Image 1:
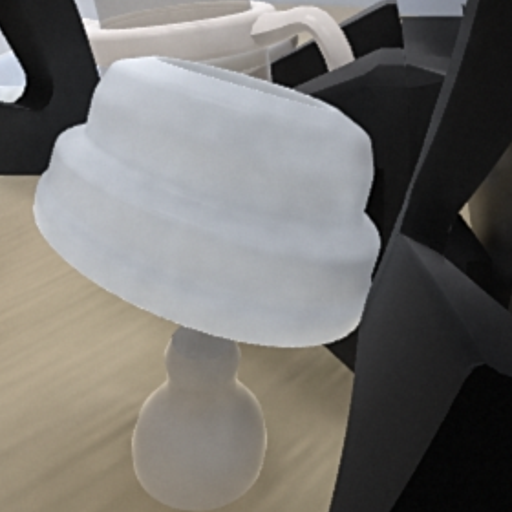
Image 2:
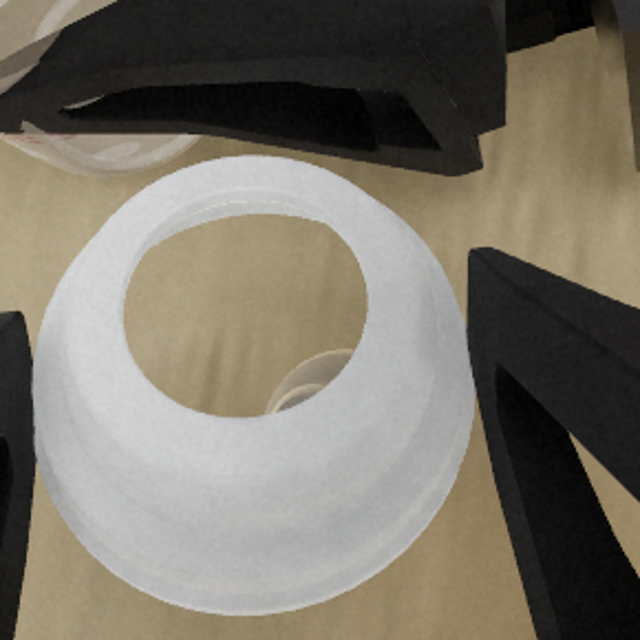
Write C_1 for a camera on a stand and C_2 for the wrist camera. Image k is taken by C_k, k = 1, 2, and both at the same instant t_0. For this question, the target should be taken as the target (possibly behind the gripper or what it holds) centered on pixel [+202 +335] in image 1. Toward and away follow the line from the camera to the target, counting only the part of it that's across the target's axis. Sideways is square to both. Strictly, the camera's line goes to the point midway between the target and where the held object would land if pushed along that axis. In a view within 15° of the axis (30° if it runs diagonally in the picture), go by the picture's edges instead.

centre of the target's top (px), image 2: [305, 431]
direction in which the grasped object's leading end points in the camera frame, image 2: [-0.04, 0.57, 0.82]
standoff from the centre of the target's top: 12.8 mm
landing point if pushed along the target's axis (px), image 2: [284, 389]
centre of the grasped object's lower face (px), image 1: [204, 240]
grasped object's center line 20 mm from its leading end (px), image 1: [240, 107]
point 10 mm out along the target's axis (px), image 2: [285, 429]

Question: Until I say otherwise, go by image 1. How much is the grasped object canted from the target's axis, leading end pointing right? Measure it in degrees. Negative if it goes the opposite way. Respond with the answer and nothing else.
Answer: -20
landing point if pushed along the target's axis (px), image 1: [206, 310]

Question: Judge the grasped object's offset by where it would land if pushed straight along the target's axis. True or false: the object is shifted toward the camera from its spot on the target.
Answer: False

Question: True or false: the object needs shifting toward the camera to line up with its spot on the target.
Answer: True
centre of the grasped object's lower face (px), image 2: [257, 382]
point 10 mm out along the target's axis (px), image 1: [200, 280]
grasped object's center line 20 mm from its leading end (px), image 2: [248, 311]

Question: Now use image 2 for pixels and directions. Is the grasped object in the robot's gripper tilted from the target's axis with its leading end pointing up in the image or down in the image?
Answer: down
